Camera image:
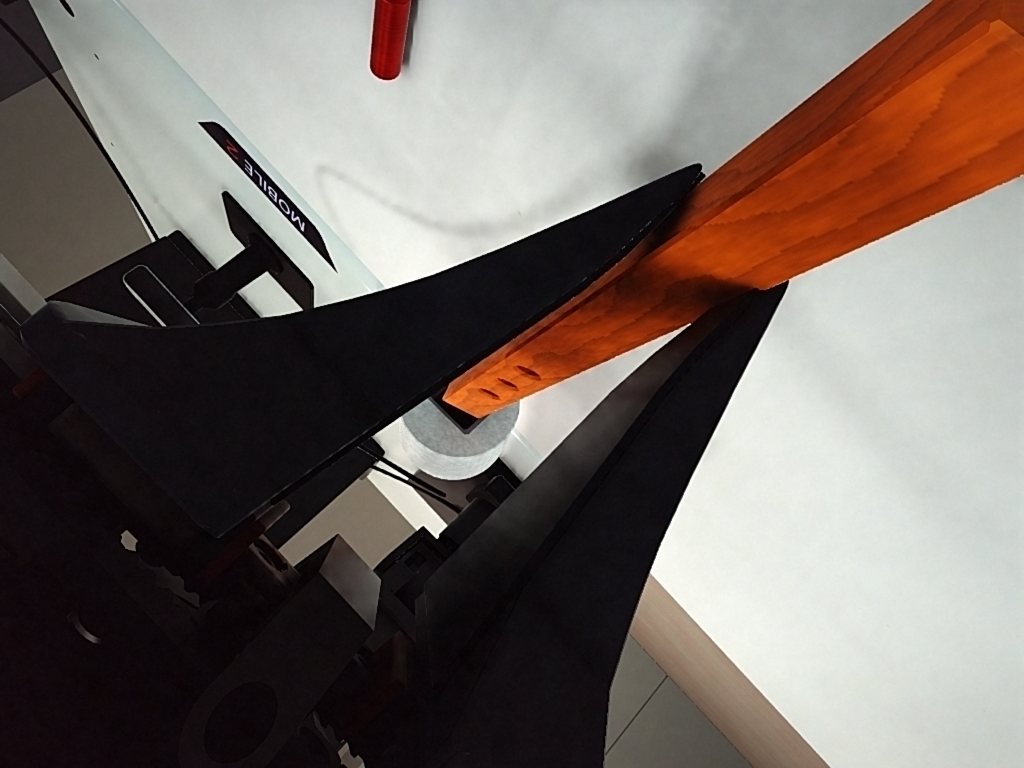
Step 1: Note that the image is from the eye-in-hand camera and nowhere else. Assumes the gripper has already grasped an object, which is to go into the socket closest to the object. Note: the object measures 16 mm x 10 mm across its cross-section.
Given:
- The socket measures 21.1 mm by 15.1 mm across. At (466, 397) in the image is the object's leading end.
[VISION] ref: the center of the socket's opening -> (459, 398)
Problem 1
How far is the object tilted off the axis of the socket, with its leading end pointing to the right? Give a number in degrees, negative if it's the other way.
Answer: -10

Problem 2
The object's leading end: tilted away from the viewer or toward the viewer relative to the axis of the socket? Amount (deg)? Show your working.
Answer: Leading end at (466, 397)
50 mm back along its center line: (502, 376)
If it were straight, that would be at (479, 345)
The difference has a component of 22.6 px toward the viewer
At about 3.0 px/mm, that's 22.6 / 3.0 = 7.5 mm
Its rear end leans asin(7.5 / 50) = 9° that way, so its leading end points away from the viewer
Answer: 9° away

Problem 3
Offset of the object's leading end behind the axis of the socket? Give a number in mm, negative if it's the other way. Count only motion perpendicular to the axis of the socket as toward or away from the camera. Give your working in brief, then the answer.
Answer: Leading end at (466, 397), socket at (459, 398)
Gap along the axis ≈ 8.3 mm
Pushed straight in, it lands at (464, 404)
Its miss has a component of 4.9 px toward the viewer
Scale that way ≈ 2.47 px/mm
Offset = 4.9 / 2.47 = 2.0 mm
Answer: -2.0

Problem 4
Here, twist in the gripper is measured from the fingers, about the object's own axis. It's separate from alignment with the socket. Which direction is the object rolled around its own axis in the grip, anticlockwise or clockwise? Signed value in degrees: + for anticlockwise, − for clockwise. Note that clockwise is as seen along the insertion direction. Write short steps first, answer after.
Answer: Across its leading end, its midline runs from (446, 388) to (484, 407)
Square in the fingers, that would run from (451, 381) to (480, 413)
So it's rolled about 22° anticlockwise
Answer: 22

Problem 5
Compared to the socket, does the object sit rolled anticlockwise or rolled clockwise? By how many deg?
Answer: 21° anticlockwise

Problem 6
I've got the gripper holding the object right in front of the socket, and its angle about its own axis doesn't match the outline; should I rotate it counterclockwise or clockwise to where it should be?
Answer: Rotate it 21° clockwise.
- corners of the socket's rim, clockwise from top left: (426, 392), (454, 367), (492, 404), (465, 430)
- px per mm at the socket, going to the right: 2.6
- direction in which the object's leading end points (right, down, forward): [-0.28, 0.15, 0.95]
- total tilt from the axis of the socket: 14°
